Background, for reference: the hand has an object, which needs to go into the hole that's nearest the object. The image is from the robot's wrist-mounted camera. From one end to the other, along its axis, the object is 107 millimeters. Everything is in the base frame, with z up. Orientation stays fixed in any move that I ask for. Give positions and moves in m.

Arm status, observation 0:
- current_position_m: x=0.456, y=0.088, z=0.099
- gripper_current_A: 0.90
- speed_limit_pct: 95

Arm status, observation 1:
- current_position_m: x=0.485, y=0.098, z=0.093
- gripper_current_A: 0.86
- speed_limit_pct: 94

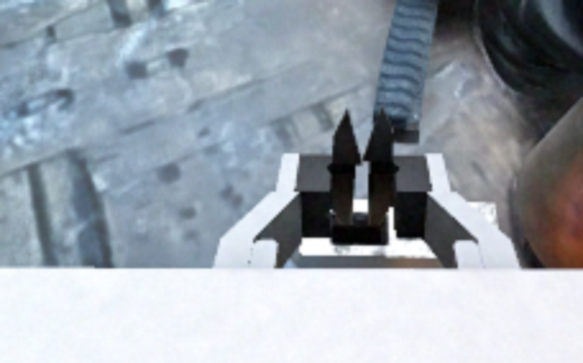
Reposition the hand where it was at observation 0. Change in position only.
x=-0.029, y=-0.010, z=0.006
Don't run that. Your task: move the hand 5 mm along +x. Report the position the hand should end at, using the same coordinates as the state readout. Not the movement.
x=0.490, y=0.098, z=0.093
